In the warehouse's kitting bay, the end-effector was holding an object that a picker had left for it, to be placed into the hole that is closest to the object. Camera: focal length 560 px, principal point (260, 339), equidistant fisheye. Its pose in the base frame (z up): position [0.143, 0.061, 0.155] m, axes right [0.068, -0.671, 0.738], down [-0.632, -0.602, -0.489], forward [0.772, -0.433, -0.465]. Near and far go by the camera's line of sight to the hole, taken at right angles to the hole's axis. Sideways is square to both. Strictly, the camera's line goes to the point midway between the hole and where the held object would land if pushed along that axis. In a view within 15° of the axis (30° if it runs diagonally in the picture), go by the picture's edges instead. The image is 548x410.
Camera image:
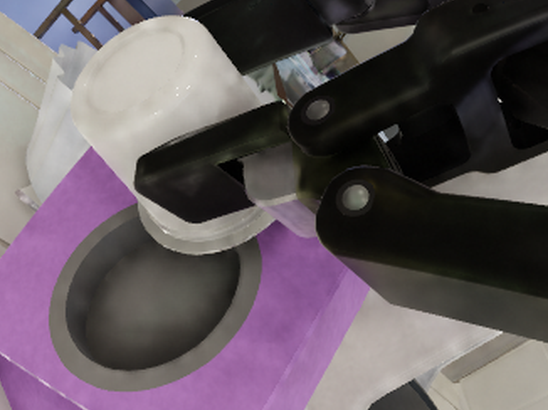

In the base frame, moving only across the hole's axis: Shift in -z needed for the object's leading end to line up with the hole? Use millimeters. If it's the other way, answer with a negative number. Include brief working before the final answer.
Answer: Move right ≈ -30.6 mm, along [0.39, -0.29, 0.87]
Move away from the camera ≈ -16.9 mm, along [0.83, 0.52, -0.20]
z: -30.6 × 0.87 + -16.9 × -0.2 = -23.2 mm
=> 23.2

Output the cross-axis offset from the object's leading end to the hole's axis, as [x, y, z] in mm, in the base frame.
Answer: [-26.0, 0.1, -23.4]

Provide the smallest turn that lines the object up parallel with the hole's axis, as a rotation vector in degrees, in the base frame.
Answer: [6, 7, -6]

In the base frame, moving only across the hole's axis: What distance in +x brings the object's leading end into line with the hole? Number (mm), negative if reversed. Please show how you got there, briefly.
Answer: Move right ≈ -30.6 mm, along [0.39, -0.29, 0.87]
Move away from the camera ≈ -16.9 mm, along [0.83, 0.52, -0.20]
x: -30.6 × 0.39 + -16.9 × 0.83 = -26.0 mm
=> -26.0

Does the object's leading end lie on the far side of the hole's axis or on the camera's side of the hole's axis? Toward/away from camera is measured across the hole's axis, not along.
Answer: Far side

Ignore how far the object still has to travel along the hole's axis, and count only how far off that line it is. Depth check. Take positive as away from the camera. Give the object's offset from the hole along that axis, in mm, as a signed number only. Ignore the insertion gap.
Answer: +16.9

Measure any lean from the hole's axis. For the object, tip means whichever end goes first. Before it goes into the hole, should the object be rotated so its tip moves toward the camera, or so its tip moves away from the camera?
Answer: It should be rotated so its tip moves toward the camera.

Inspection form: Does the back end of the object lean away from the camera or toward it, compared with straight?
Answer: The back end leans 5° toward the camera.
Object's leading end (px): (217, 173)
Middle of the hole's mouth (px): (147, 283)
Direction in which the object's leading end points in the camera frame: [0.35, 0.29, 0.89]
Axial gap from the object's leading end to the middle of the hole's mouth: 5.8 mm
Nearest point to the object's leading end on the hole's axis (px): (138, 270)
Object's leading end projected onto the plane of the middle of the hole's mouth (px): (223, 187)
